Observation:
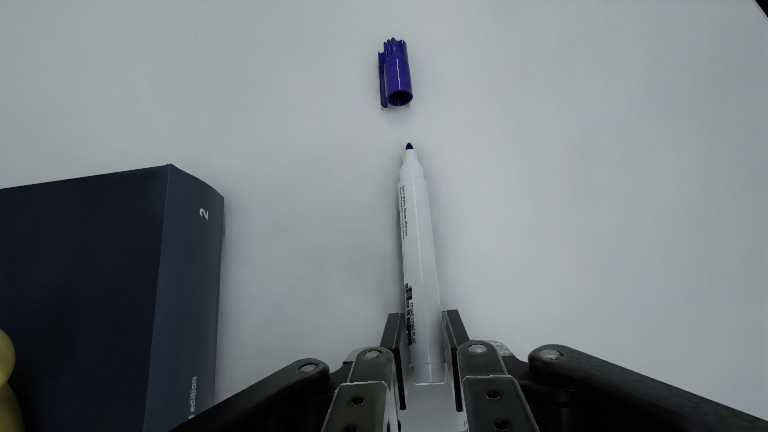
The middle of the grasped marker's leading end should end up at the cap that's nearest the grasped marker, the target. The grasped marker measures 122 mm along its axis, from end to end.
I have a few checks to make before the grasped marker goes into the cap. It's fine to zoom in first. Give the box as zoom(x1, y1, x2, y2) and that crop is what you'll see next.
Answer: zoom(330, 60, 450, 180)
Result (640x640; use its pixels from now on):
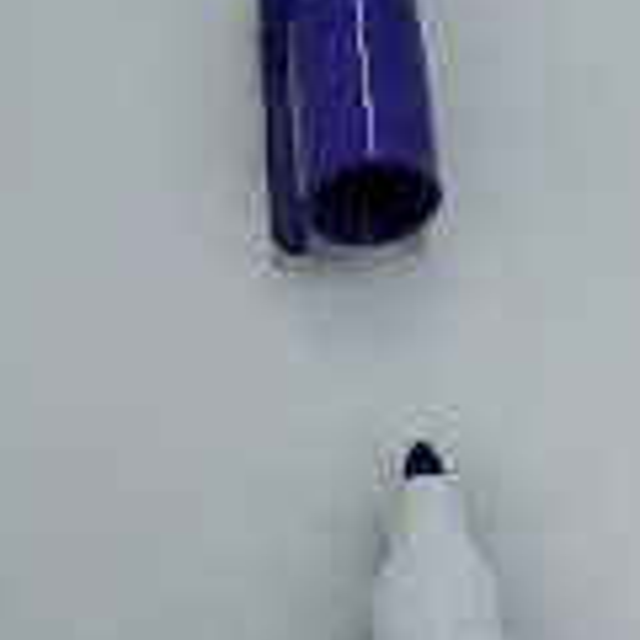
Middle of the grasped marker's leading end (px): (421, 443)
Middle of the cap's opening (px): (371, 204)
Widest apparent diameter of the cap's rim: 121 px
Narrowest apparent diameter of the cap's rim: 76 px
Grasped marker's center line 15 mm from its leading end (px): (430, 555)
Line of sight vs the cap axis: 53.2°
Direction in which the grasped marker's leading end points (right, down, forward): [-0.03, -0.87, 0.49]
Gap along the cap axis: 28.0 mm
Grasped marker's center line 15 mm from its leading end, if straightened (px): (434, 571)
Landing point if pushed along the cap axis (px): (398, 220)
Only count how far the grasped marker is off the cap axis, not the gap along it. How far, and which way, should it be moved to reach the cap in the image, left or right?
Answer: 2.7 mm left
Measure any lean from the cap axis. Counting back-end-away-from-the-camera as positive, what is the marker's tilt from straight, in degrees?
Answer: -11.8 degrees
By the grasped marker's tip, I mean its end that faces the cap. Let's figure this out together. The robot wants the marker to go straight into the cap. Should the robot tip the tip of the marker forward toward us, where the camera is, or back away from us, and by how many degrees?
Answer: Forward toward us, 11.8 degrees.
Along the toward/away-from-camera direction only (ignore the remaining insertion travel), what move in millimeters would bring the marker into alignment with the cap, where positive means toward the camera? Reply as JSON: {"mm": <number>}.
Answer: {"mm": 3.3}
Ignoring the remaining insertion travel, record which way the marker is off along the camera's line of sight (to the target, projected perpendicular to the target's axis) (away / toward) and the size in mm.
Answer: Away, 3.3 mm
